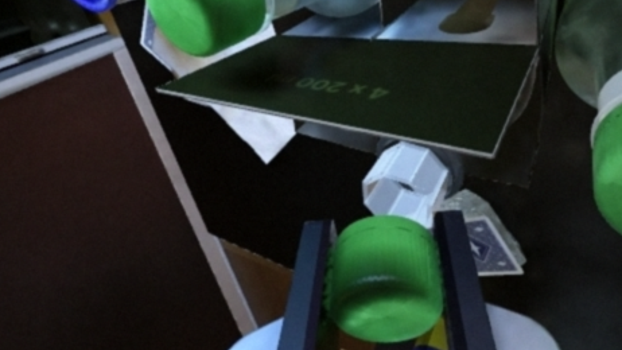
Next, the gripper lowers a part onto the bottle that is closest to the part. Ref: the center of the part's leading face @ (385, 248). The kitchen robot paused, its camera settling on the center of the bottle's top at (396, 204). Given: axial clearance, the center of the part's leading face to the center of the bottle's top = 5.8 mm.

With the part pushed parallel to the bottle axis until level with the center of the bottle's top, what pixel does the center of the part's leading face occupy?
(394, 231)

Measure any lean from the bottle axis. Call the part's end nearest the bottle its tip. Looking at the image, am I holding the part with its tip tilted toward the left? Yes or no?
Yes

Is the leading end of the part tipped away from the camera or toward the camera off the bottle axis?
Away

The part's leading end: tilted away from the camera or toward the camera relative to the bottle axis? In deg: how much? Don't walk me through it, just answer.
Away, 9°

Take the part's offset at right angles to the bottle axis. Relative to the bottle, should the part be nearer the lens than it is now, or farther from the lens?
Nearer
